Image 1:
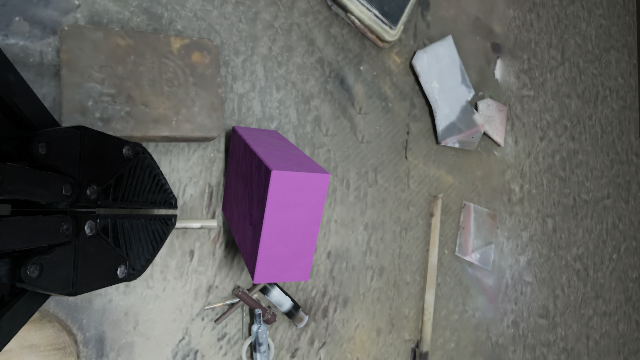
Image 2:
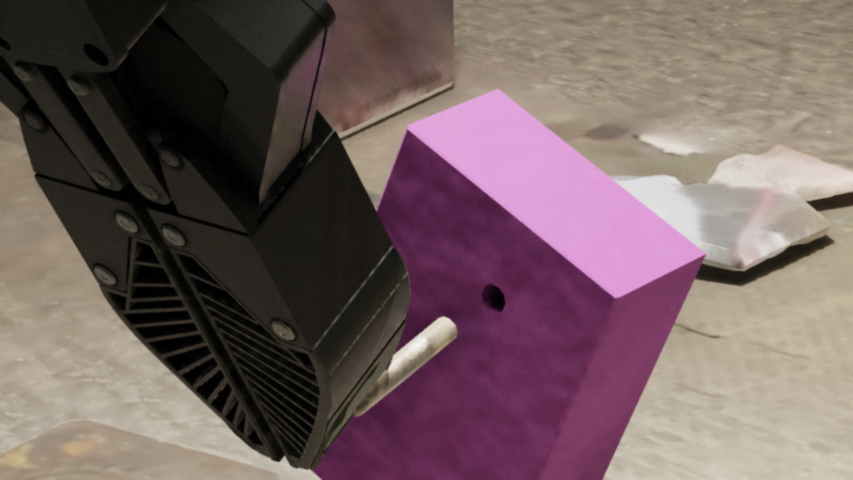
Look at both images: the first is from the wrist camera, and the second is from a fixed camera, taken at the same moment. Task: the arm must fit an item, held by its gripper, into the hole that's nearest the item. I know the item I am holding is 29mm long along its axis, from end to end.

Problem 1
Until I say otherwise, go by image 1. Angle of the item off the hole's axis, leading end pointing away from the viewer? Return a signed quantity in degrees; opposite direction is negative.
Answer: -11

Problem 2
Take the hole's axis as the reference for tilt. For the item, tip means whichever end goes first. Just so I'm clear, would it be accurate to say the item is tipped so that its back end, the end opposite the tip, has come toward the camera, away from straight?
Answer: No

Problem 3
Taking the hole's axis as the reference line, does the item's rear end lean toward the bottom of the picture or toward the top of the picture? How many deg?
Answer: Down, 1 deg

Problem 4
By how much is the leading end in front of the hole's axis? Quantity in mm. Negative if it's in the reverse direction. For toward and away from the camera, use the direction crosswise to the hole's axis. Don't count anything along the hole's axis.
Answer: 0

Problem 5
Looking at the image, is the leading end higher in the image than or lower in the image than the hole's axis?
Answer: Lower
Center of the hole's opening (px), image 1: (250, 219)
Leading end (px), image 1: (216, 224)
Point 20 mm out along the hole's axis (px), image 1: (209, 218)
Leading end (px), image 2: (447, 327)
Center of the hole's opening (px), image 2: (493, 298)
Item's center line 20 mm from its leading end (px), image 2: (381, 380)
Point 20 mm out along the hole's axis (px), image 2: (426, 330)
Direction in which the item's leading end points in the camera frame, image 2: [0.61, -0.47, 0.63]
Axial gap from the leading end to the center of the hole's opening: 17 mm
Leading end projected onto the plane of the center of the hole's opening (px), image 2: (502, 301)
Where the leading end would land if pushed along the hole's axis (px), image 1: (250, 224)
